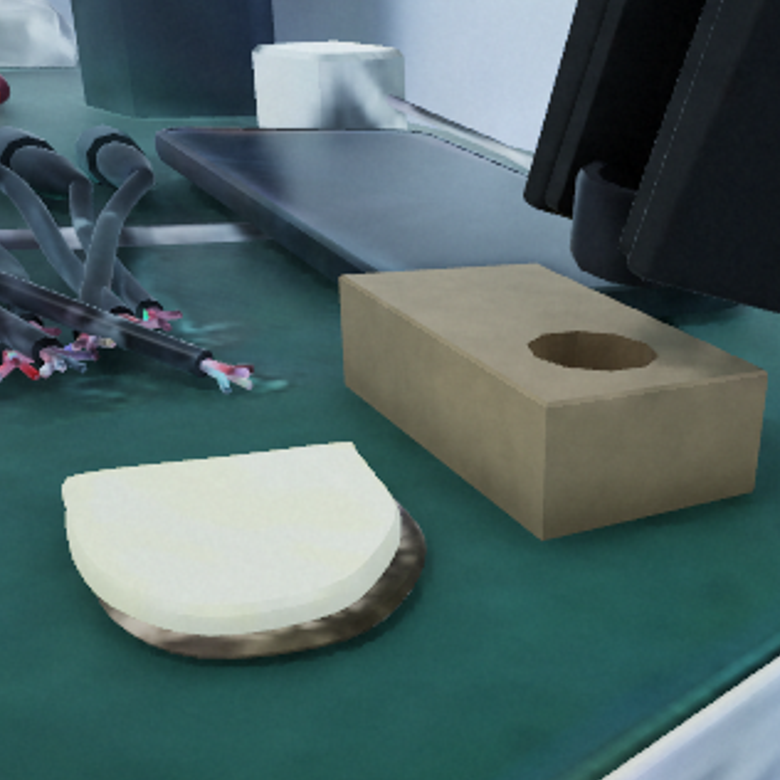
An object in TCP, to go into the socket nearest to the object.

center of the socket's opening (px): (593, 350)
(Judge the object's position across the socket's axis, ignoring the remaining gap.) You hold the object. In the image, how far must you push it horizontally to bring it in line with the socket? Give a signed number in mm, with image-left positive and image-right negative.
+4.2 mm
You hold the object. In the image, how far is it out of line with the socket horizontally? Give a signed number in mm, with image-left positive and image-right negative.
-4.2 mm
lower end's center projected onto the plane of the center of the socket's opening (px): (625, 355)
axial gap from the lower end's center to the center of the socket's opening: 11.5 mm
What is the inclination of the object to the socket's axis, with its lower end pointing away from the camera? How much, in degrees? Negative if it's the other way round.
6
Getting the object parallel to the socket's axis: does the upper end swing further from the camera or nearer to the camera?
further
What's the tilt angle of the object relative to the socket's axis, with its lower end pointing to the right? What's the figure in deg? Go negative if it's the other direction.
-4
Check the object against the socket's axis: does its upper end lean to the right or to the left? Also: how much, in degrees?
4° right
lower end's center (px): (631, 266)
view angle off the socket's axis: 73°
